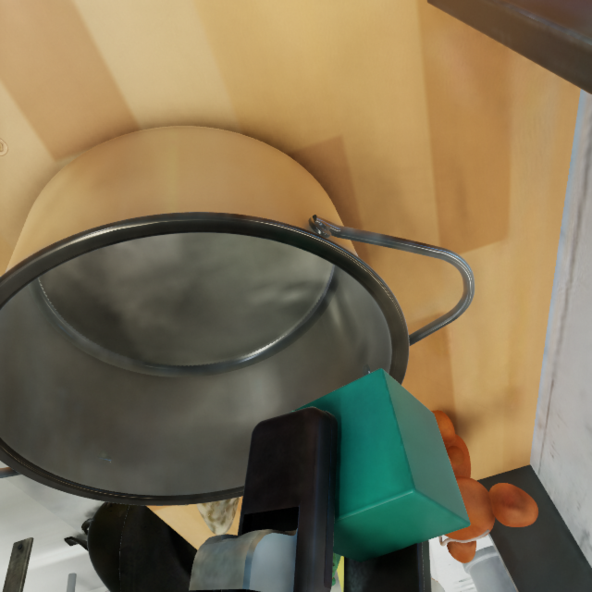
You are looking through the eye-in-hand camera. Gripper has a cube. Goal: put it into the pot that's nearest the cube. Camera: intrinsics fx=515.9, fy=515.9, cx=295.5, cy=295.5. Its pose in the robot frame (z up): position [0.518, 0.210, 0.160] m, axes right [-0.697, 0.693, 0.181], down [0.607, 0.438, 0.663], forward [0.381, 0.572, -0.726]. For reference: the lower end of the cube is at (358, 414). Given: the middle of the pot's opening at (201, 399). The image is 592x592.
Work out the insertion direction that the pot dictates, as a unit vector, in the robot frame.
[0.00, 0.00, -1.00]
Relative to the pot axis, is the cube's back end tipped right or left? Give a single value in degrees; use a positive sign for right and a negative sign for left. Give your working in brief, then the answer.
Leading end at (358, 414)
20 mm back along its center line: (375, 491)
If it were straight, that would be at (382, 487)
The difference has a component of 6.8 px left
At about 4.34 px/mm, that's 6.8 / 4.34 = 1.6 mm
Its back end leans asin(1.6 / 20) = 5° that way, so its leading end points right
So: -5
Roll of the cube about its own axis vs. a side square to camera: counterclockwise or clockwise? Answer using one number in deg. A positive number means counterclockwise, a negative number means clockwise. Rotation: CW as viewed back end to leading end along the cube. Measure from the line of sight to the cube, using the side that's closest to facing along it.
25
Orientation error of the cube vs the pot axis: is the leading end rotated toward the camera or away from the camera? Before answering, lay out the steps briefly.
If it were straight, the cube would be seen about 58° from end-on
It's seen about 61° from end-on
Its back end leans 61 - 58 = 3° away from the camera, so its leading end points toward the camera
So: toward
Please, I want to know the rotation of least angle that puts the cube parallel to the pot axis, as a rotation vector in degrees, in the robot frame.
[0, -6, 0]
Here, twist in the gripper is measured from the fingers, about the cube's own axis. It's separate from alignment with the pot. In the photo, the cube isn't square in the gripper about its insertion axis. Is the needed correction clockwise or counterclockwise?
Counterclockwise
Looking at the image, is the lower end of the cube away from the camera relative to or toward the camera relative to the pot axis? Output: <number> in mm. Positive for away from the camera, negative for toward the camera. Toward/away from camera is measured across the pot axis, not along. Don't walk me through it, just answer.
-12.3
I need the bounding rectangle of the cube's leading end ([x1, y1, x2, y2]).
[277, 366, 434, 453]
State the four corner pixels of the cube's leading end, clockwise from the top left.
(277, 416), (381, 366), (434, 413), (340, 453)
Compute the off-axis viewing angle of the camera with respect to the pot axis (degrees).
53
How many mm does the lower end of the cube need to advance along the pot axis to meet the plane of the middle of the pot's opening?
23.8 mm
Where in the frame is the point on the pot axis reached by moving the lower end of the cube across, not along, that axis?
(205, 472)
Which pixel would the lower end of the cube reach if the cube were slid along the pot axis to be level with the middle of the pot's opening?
(336, 346)
